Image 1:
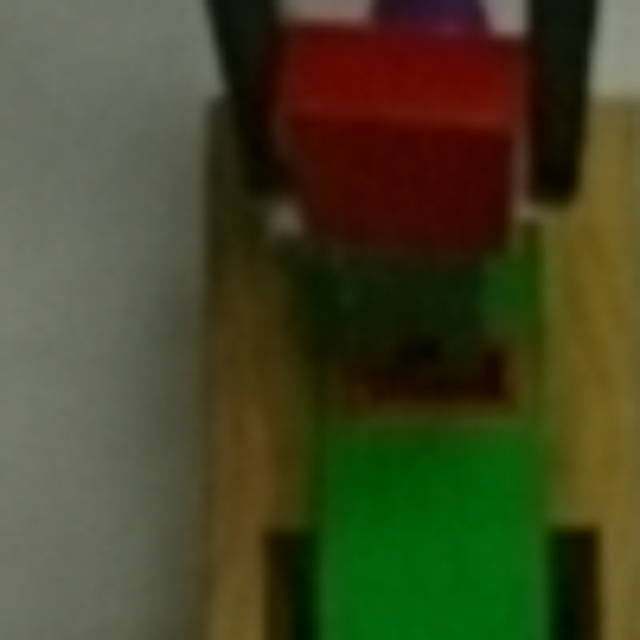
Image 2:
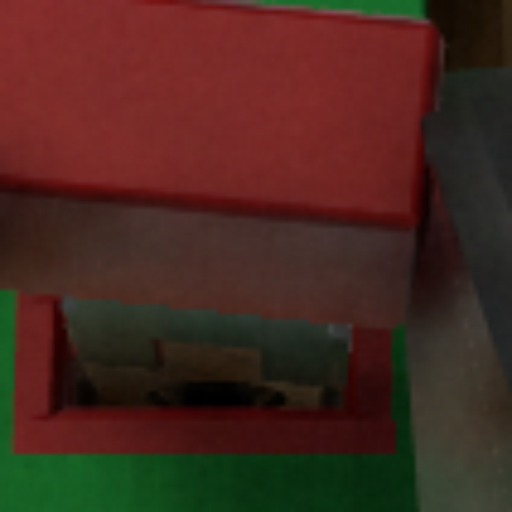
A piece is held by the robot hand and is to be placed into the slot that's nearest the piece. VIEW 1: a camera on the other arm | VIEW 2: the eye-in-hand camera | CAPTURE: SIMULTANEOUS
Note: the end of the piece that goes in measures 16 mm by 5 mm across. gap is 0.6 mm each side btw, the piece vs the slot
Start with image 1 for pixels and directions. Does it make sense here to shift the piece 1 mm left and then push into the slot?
Not yet. That move goes the wrong way. Tilt the piece's back end 2° toward the camera, pivoting on its bottom. Turn it 6° counterclockwise, as seen from its back end. Shift the piece 1 mm right. Then push it straight in.
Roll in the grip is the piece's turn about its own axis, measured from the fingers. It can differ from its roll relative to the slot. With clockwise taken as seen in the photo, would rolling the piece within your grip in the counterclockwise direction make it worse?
No
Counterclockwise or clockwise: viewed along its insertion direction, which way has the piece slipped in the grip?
It has slipped clockwise in the grip.
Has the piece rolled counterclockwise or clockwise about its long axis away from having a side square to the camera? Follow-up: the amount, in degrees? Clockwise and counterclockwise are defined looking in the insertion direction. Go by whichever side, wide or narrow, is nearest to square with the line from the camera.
Clockwise, 9°
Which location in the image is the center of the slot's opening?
[429, 375]
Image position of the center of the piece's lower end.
[422, 367]
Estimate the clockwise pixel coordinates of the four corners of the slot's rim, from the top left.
[357, 350], [501, 349], [502, 400], [358, 402]
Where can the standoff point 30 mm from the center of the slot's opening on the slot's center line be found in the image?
[426, 243]
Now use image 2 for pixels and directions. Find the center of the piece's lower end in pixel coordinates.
[216, 348]
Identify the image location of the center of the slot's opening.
[202, 356]
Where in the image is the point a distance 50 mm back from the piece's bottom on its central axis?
[190, 111]
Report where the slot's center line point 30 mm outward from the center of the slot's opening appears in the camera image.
[176, 211]
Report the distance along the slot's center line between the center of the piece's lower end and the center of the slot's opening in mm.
2 mm
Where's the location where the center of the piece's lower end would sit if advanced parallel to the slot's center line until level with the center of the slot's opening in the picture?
[217, 357]
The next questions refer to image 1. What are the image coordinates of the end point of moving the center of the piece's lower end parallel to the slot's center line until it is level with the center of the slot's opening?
[422, 375]
